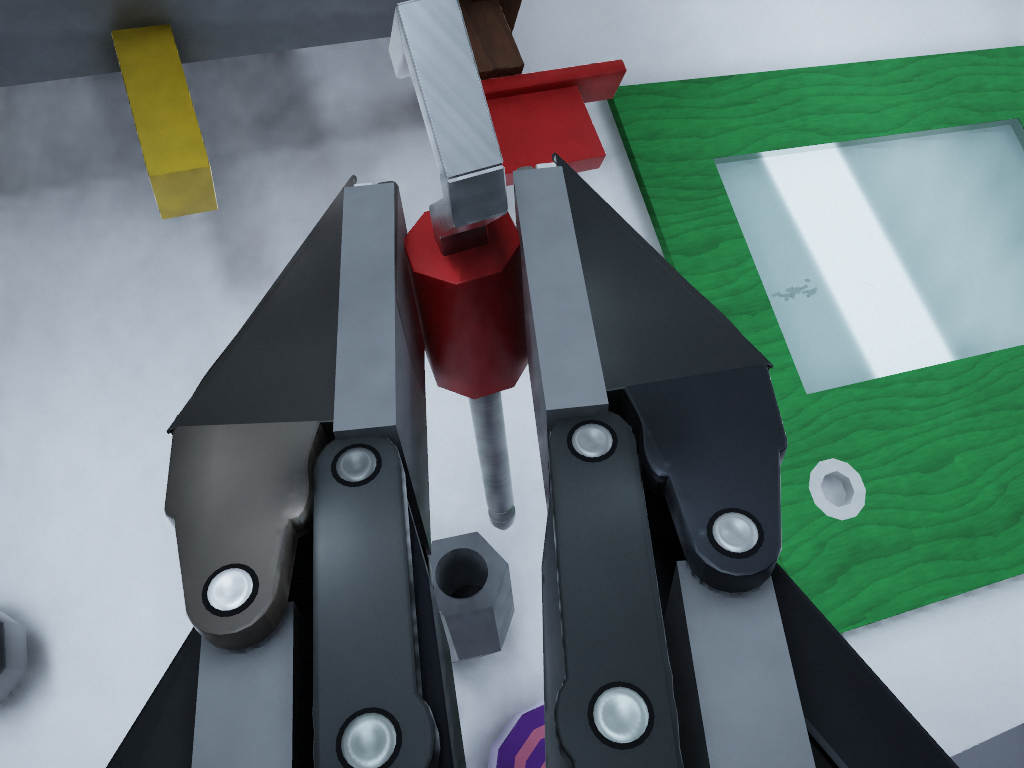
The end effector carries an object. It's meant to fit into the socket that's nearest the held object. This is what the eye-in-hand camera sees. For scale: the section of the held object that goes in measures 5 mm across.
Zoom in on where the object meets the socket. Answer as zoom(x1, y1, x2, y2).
zoom(390, 410, 660, 680)
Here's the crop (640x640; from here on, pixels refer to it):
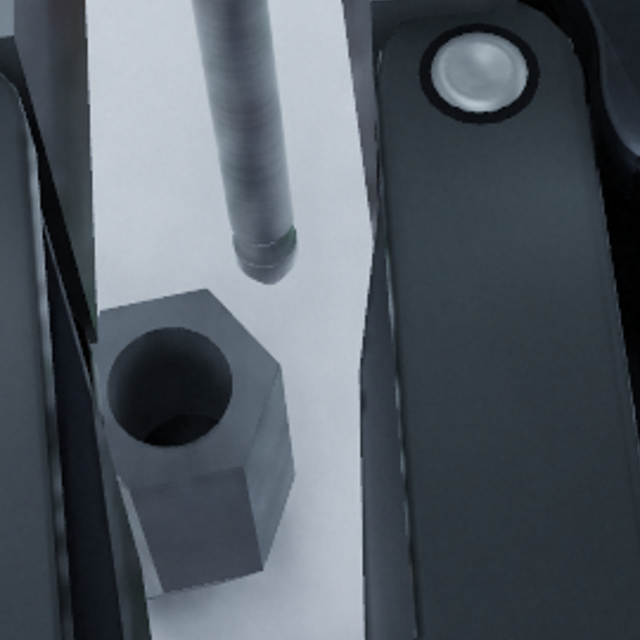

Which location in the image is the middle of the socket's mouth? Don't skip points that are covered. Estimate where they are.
(169, 386)

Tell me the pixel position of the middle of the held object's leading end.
(270, 274)

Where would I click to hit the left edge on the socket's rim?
(107, 398)

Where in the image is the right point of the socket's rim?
(231, 373)

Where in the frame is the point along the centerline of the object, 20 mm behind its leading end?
(250, 140)

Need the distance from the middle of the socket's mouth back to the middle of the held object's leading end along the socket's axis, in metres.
0.0110

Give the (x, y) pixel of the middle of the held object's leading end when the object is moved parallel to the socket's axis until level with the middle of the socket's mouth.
(277, 328)

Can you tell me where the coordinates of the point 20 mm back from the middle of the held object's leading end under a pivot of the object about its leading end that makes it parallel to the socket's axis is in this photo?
(254, 157)

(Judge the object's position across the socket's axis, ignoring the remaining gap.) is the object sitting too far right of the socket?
yes

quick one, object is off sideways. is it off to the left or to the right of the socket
to the right

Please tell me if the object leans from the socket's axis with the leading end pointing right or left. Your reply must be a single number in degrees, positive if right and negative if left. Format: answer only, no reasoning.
0

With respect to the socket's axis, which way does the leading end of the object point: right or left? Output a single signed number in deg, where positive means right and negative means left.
0

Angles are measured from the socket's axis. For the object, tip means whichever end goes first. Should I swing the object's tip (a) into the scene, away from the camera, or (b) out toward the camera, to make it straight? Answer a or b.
a

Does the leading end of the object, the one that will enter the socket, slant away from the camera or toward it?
toward

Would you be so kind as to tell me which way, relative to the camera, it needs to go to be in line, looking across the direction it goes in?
Toward the camera

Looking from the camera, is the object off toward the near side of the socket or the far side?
Far side

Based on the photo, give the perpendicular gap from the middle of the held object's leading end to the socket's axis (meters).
0.0102
